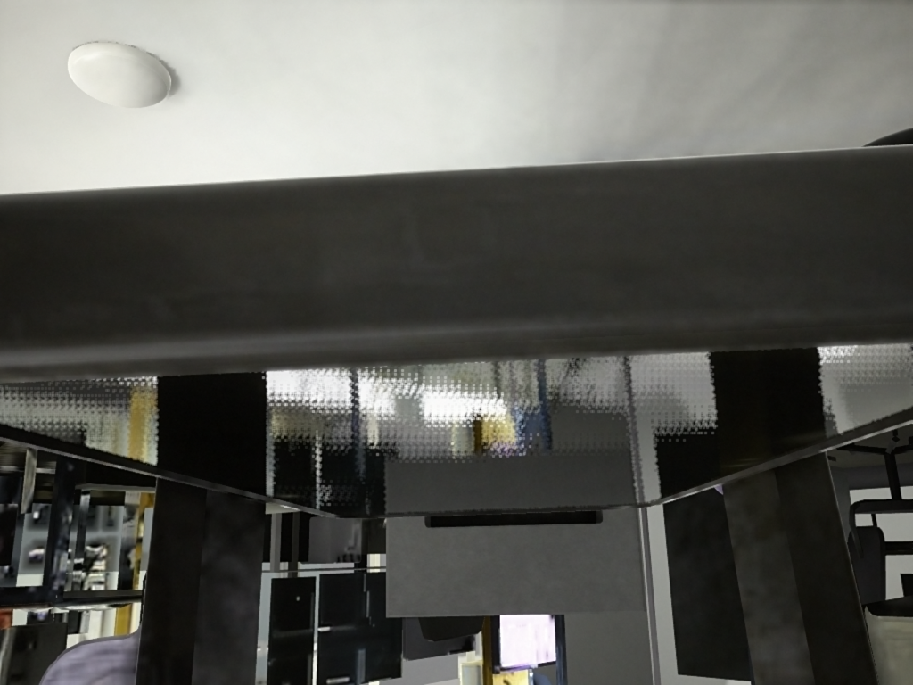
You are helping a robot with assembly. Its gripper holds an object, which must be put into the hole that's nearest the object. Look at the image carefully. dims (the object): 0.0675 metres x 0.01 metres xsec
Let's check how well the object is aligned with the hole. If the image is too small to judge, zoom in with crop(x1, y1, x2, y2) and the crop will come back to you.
crop(260, 180, 680, 600)
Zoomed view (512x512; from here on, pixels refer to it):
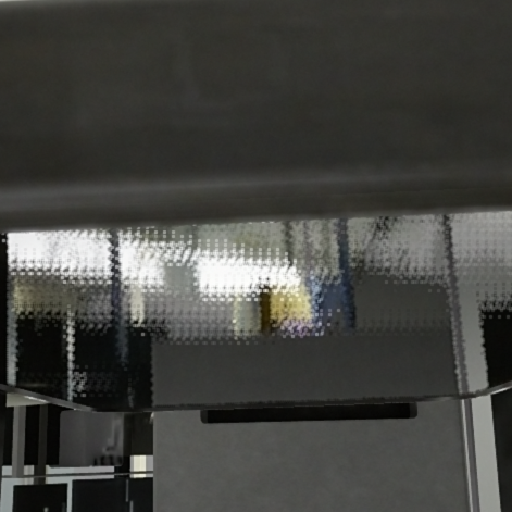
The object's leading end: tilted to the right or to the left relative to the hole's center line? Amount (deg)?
Left, 1 deg
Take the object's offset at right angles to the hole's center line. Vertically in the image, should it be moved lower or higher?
Higher
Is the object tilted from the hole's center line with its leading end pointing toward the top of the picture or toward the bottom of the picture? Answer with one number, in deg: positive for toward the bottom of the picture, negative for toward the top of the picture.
0
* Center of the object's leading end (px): (281, 379)
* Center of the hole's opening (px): (307, 401)
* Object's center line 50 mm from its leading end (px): (278, 347)
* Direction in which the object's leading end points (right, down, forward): [0.05, 0.27, 0.96]
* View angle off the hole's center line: 3 deg
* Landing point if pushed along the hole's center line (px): (291, 415)
